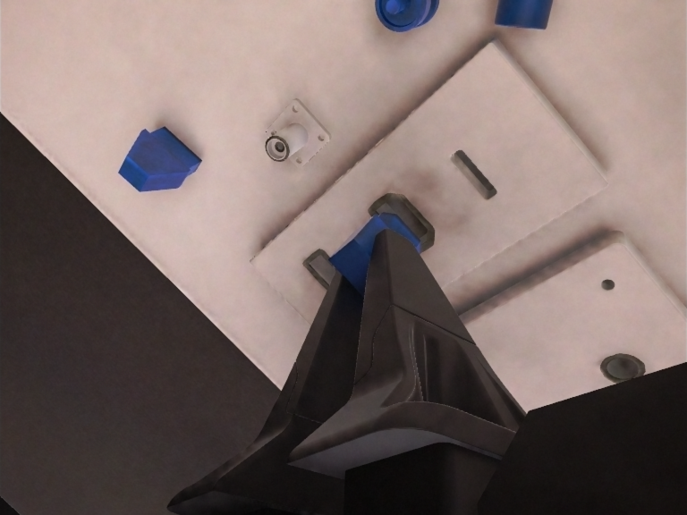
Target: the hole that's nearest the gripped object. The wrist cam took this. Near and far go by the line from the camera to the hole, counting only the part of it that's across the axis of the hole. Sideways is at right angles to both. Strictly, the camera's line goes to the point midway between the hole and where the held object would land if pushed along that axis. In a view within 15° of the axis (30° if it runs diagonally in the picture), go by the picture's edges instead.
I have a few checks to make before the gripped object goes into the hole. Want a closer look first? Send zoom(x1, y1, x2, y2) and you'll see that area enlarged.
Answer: zoom(330, 170, 460, 300)
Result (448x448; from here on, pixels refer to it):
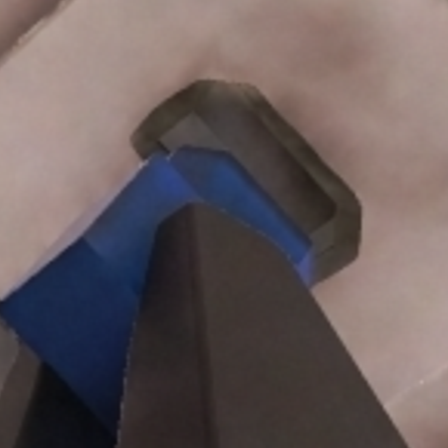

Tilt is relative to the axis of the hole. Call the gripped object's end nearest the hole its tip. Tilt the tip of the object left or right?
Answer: Left

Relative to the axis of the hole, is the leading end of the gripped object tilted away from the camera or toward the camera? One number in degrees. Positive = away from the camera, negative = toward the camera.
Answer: -4

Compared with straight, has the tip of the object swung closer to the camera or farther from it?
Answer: closer

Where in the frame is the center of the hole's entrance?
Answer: (256, 184)

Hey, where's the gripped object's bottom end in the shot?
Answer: (239, 222)

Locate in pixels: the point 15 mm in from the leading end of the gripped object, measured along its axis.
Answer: (175, 304)

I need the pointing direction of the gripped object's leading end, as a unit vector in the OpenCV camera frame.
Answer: [0.44, -0.49, 0.75]

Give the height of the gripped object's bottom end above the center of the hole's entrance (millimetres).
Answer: 8

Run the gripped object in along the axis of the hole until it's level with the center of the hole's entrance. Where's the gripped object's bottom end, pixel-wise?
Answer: (263, 183)

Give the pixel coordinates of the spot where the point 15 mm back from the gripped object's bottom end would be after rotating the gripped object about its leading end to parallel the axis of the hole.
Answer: (191, 302)

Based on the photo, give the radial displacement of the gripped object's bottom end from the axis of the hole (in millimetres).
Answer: 1
